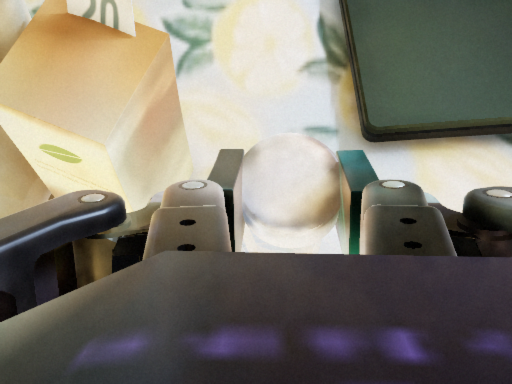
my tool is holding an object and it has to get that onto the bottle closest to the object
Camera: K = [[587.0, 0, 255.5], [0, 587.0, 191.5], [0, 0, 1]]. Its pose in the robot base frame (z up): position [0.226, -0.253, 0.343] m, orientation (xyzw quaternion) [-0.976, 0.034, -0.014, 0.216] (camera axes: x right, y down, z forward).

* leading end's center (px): (290, 200)
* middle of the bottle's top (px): (282, 220)
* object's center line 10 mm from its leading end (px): (290, 186)
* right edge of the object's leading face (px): (341, 207)
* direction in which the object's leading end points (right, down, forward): [0.04, 0.36, 0.93]
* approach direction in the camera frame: [-0.01, 0.42, 0.91]
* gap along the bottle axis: 3.2 mm
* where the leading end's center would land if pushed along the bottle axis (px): (289, 204)
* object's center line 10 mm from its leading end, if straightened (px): (292, 184)

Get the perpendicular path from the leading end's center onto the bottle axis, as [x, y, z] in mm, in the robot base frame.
[-2.4, -4.7, 0.0]

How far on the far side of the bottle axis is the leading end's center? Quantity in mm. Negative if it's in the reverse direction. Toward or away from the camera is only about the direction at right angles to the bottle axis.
+5.1

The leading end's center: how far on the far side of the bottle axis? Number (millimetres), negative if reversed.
+5.1

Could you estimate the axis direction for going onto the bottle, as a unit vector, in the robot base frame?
[0.00, 0.00, -1.00]

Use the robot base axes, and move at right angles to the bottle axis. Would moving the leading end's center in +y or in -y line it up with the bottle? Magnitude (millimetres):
-y, 4.7 mm

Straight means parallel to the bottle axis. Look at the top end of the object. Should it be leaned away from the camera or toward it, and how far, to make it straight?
Away from the camera, 5 degrees

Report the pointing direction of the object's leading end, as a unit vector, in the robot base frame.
[0.06, 0.07, -1.00]

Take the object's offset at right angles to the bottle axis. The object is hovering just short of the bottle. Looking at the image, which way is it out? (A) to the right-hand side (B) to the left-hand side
A

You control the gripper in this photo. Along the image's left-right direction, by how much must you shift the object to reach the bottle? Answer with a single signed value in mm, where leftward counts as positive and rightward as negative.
+1.2 mm
